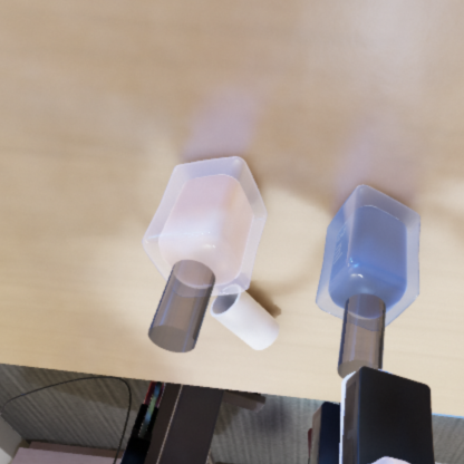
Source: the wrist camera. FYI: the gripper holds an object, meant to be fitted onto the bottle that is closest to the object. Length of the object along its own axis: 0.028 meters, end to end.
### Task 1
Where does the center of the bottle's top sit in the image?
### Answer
[359, 372]
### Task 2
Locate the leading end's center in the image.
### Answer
[371, 384]
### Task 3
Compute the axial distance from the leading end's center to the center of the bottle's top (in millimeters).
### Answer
4
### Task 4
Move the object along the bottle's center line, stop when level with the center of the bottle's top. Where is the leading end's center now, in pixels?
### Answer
[372, 373]
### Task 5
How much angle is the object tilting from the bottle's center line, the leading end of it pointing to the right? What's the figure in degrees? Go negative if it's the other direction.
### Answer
-3
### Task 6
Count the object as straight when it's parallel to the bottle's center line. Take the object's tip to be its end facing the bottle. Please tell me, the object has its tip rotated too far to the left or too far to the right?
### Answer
Too far to the left.
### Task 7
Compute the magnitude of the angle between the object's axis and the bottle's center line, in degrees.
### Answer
3
